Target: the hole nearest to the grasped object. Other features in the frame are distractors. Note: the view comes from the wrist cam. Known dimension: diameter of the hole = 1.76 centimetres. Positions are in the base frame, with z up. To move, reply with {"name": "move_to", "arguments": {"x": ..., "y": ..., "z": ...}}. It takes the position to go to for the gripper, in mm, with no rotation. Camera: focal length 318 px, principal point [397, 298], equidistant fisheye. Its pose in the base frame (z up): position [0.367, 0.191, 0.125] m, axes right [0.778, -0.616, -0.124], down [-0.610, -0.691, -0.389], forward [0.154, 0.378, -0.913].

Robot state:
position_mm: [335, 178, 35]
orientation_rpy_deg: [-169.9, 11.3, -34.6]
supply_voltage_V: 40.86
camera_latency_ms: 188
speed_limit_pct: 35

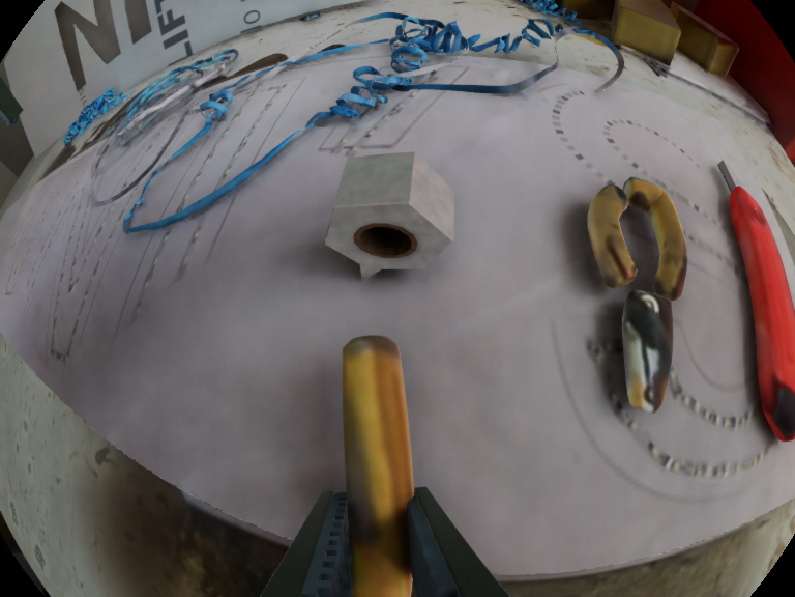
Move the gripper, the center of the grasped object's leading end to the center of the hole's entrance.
{"name": "move_to", "arguments": {"x": 358, "y": 202, "z": 33}}
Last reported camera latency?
188 ms
